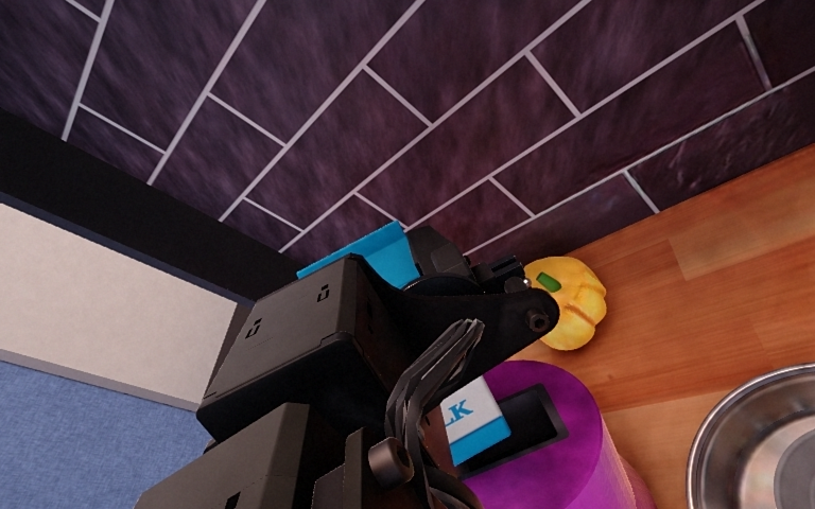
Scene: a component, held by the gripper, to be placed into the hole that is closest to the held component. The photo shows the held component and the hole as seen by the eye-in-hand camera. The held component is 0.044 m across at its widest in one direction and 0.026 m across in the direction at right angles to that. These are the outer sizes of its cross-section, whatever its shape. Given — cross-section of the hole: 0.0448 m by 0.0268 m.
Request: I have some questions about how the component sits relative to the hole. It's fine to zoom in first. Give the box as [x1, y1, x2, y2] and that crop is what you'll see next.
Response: [280, 109, 680, 509]
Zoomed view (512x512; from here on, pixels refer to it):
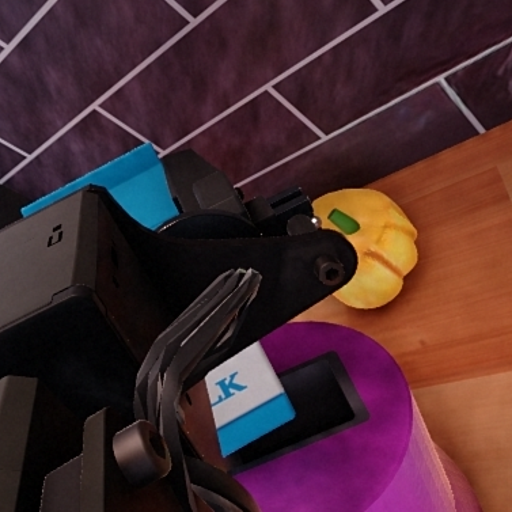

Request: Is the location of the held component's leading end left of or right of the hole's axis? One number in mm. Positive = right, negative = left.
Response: -17

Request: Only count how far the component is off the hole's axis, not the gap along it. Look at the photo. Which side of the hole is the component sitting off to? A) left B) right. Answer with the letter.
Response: A

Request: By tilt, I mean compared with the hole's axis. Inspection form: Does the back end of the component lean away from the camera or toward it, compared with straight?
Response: The back end leans 10° away from the camera.

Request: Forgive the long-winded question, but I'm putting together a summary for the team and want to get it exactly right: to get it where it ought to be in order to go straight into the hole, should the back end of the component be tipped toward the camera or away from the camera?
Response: Toward

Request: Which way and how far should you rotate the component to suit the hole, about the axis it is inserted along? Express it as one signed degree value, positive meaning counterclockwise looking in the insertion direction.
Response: -9°

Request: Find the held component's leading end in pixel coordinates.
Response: x=225, y=428

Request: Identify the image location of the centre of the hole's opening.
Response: x=277, y=412

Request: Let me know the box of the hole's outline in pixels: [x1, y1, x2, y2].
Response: [210, 357, 356, 473]

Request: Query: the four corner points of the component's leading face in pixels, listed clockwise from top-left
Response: x=161, y=437, x=271, y=376, x=299, y=418, x=171, y=489

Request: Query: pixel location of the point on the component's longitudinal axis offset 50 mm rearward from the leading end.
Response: x=154, y=300

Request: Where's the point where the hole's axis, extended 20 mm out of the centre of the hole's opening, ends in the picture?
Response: x=253, y=370

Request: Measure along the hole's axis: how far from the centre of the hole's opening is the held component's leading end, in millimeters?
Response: 5 mm

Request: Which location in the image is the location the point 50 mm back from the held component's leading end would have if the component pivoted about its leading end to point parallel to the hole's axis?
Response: x=155, y=316

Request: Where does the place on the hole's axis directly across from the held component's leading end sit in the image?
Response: x=271, y=402

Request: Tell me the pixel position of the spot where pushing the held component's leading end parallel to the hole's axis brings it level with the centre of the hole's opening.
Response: x=231, y=438
